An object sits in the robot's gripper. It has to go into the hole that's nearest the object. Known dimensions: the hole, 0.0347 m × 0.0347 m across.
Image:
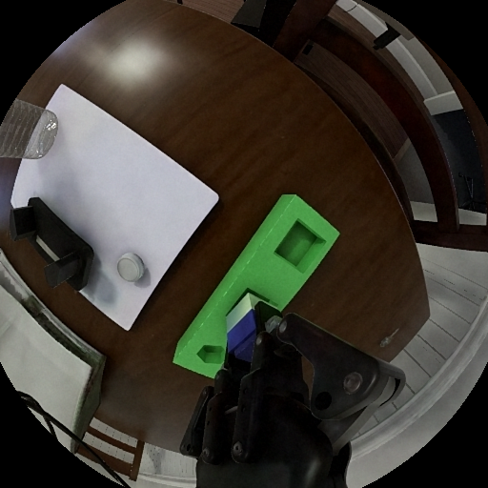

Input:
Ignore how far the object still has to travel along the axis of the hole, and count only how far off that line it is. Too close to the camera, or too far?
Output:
Too close.
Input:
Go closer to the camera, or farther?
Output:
Farther.
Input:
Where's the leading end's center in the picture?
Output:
(251, 312)
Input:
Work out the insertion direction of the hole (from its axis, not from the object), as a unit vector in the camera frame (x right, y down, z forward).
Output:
[-0.09, -0.25, 0.96]
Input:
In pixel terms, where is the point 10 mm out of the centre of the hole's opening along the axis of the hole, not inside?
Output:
(253, 317)
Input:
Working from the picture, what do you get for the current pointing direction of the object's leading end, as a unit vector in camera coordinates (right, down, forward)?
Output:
[-0.10, -0.36, 0.93]
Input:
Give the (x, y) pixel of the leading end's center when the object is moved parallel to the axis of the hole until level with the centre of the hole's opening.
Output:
(250, 308)
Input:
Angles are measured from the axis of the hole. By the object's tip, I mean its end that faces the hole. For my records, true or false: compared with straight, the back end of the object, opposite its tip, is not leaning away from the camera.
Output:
False
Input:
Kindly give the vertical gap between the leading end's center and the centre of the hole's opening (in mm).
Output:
5.4 mm
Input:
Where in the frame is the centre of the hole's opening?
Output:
(252, 310)
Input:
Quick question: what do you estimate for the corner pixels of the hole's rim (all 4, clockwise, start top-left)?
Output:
(247, 287), (278, 304), (256, 330), (225, 315)
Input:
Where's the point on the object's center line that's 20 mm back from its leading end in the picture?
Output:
(255, 328)
